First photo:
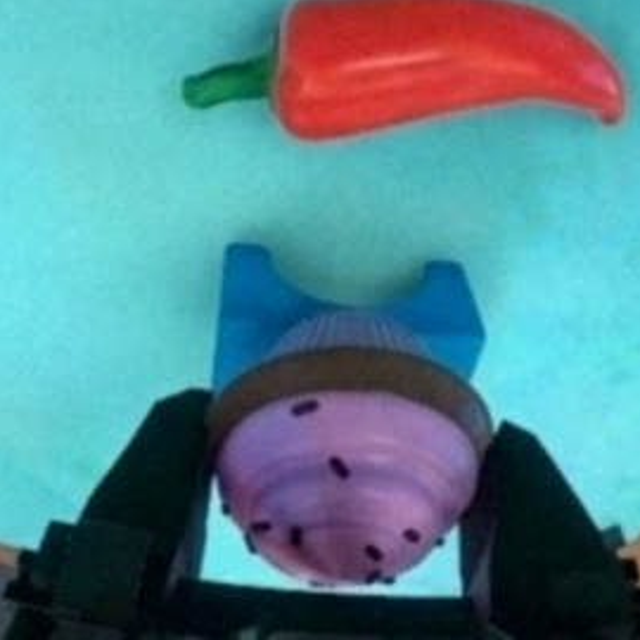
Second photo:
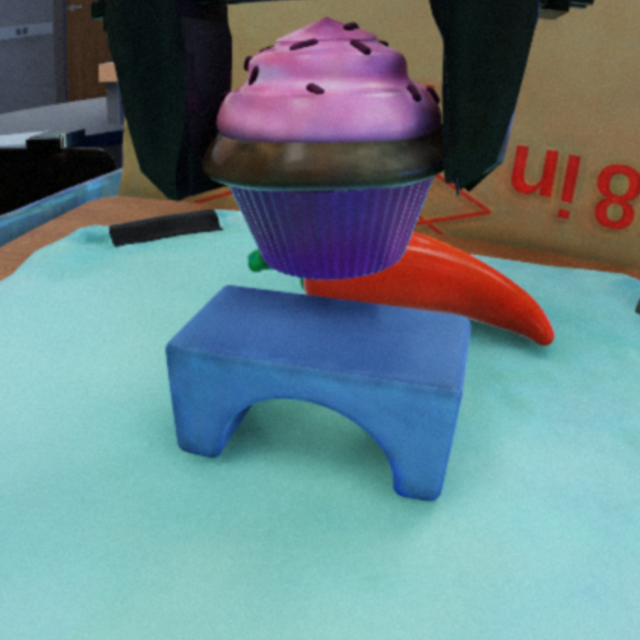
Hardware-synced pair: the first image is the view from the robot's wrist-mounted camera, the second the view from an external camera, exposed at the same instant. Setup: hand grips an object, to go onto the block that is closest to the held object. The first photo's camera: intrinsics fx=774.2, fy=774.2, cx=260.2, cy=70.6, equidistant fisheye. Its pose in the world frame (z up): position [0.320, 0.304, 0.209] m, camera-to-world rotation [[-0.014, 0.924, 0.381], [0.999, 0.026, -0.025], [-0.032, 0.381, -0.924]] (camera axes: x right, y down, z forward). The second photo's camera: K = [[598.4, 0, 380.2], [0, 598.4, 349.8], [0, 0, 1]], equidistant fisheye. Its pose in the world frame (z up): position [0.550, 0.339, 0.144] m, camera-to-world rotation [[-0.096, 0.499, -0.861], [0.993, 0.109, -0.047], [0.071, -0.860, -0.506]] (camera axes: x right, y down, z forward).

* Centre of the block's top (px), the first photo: [347, 380]
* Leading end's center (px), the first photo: [350, 363]
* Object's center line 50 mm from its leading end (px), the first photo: [342, 577]
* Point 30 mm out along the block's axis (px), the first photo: [355, 486]
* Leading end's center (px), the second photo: [333, 254]
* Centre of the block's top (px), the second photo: [326, 325]
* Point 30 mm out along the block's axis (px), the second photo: [331, 181]
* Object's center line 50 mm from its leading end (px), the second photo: [327, 19]
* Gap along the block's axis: 10 mm
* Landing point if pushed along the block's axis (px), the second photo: [332, 294]
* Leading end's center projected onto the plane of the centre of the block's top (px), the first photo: [347, 331]
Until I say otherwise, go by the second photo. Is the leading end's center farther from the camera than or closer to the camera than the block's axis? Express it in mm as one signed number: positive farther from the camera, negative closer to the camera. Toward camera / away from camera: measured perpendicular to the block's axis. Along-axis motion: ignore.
15
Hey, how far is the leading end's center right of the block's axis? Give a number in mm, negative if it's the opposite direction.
1
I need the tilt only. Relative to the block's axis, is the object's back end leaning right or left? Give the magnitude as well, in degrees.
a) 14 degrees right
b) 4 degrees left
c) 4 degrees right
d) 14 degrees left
b
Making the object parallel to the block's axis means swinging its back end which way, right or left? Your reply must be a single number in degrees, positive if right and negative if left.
4
